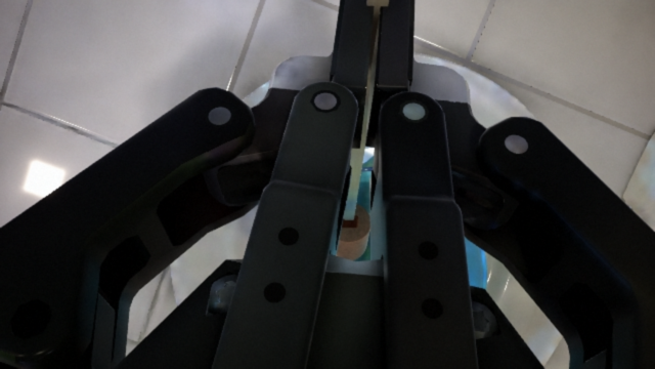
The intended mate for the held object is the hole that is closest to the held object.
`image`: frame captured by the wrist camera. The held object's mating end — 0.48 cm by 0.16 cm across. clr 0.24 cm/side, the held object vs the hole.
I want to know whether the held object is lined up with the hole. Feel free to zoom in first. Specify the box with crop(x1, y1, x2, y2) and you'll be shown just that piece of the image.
crop(290, 160, 400, 270)
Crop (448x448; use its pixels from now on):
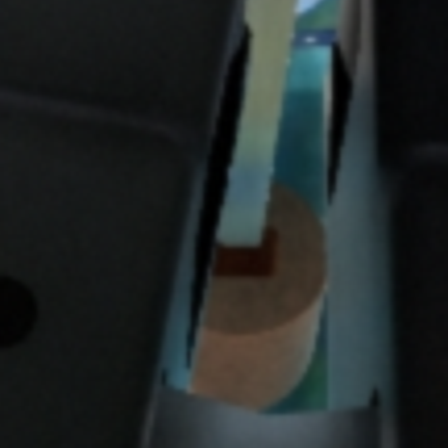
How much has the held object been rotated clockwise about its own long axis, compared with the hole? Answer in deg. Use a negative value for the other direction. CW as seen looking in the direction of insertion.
3.0
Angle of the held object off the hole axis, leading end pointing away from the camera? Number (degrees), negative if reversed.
9.0
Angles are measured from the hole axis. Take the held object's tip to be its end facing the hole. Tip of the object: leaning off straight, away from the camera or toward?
Away
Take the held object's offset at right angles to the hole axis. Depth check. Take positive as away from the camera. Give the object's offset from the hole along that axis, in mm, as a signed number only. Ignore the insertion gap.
-2
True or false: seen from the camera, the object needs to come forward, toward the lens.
False
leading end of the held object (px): x=239, y=240
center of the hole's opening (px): x=238, y=251
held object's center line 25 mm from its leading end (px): x=251, y=158
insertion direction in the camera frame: [-0.03, 0.53, 0.85]
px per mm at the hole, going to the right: 8.7
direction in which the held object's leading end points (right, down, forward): [-0.01, 0.39, 0.92]
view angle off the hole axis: 28.2°
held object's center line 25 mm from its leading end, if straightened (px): x=254, y=123
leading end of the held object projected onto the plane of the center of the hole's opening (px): x=236, y=266
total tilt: 9.0°
